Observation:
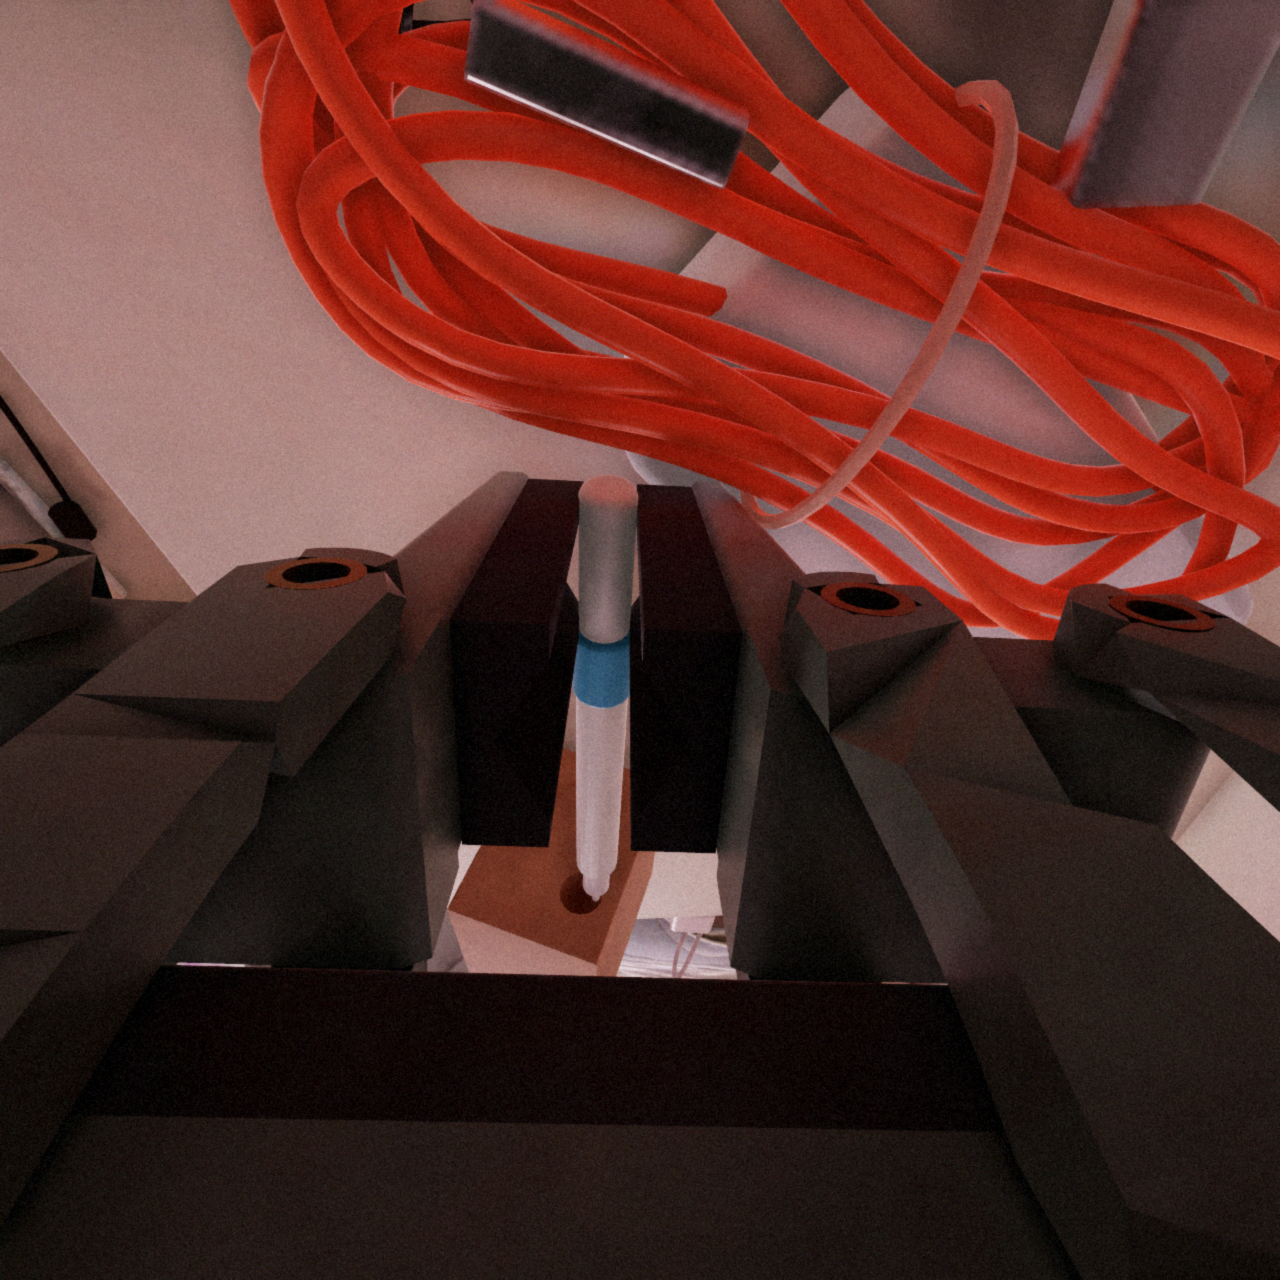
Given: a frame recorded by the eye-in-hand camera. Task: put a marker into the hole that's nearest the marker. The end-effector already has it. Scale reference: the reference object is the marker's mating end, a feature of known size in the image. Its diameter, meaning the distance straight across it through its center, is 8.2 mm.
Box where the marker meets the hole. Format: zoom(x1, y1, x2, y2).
zoom(510, 820, 680, 990)
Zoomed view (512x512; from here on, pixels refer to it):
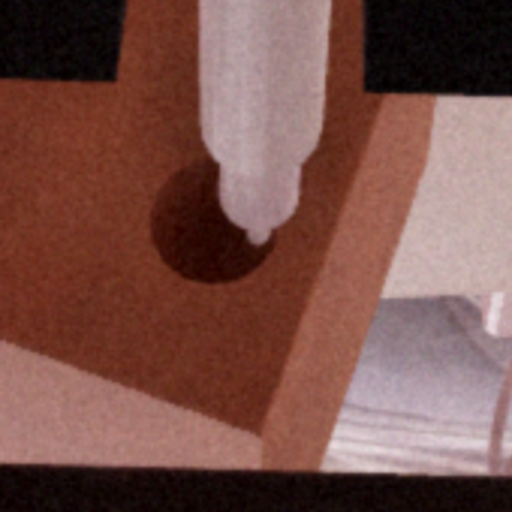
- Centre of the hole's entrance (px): [215, 220]
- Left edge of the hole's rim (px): [149, 222]
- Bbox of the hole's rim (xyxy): [150, 158, 279, 283]
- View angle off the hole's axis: 24°
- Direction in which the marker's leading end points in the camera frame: [-0.06, 0.73, 0.68]

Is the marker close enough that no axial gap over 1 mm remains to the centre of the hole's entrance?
No
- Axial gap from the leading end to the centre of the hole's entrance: 6 mm
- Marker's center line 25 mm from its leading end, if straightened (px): [259, 74]
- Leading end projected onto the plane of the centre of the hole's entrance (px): [257, 272]

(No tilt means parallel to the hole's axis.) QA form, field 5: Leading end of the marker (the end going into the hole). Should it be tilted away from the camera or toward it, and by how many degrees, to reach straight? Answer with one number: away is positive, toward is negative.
4°

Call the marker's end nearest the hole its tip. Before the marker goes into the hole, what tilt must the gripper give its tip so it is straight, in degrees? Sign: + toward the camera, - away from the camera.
-4°

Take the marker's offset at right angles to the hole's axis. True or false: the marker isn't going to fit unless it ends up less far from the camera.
False

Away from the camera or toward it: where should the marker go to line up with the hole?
Away from it
